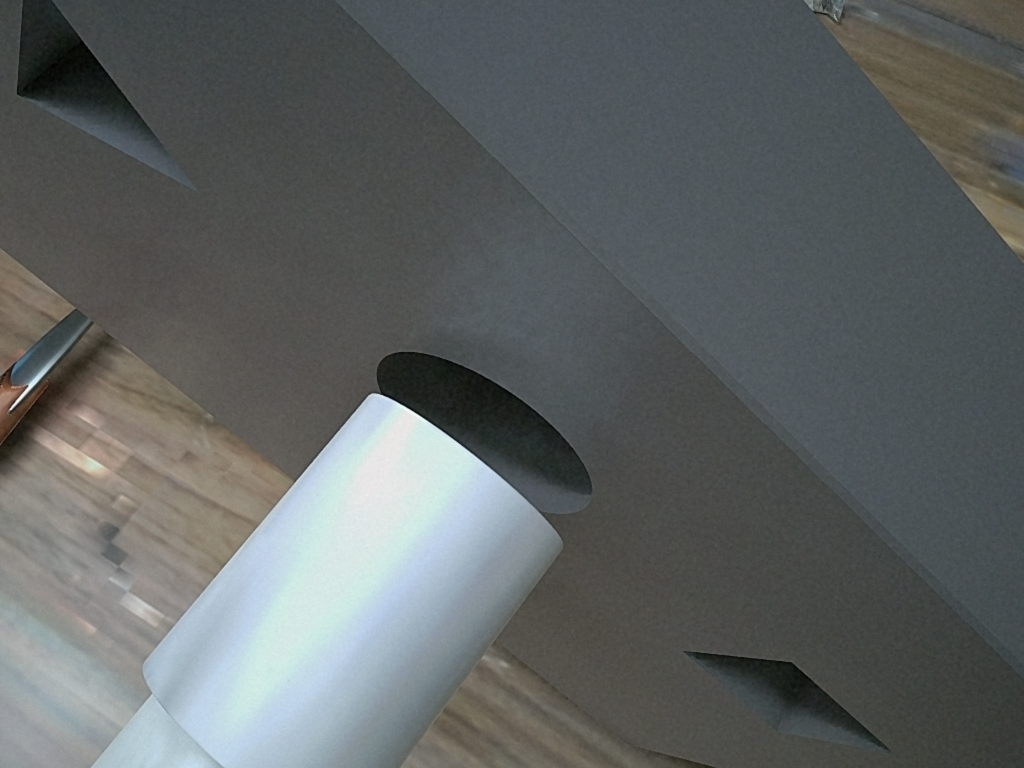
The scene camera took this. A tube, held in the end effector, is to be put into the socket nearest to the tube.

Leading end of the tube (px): (465, 471)
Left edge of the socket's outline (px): (377, 367)
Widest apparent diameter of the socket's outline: 251 px
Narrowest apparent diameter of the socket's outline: 96 px
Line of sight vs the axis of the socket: 68 degrees
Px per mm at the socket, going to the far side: 2.7
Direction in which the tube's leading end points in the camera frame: [0.61, -0.76, 0.23]
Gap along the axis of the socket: 6.3 mm
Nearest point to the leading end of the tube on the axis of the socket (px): (457, 472)
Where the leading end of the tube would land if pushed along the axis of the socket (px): (489, 436)
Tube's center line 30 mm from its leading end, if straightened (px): (337, 662)
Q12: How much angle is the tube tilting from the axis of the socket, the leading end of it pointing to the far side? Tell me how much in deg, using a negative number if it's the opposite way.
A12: -12
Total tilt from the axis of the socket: 13 degrees
